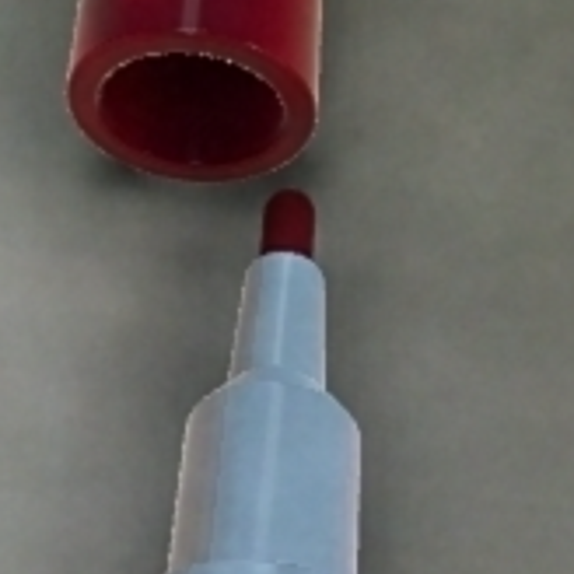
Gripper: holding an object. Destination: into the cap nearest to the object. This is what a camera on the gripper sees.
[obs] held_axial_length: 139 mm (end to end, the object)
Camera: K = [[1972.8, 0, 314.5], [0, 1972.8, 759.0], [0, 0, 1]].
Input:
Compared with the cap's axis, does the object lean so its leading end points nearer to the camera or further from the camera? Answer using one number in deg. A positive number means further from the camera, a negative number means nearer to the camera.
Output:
11.1
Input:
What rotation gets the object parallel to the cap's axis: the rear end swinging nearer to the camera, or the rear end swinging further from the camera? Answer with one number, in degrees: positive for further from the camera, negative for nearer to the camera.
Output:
11.1
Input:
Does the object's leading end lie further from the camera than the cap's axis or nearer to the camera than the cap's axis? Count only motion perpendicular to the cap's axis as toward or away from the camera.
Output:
further
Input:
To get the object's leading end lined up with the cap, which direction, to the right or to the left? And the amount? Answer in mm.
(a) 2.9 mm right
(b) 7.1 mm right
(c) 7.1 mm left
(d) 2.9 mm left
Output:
c
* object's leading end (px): (290,197)
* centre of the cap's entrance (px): (191,114)
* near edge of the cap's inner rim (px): (193,56)
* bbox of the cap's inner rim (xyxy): [99, 56, 283, 167]
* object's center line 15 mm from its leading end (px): (277,373)
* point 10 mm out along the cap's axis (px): (179,246)
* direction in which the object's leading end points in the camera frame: [0.05, -0.89, 0.46]
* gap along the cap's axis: 3.8 mm
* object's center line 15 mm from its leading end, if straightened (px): (275,398)
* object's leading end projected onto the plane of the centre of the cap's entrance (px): (294,148)
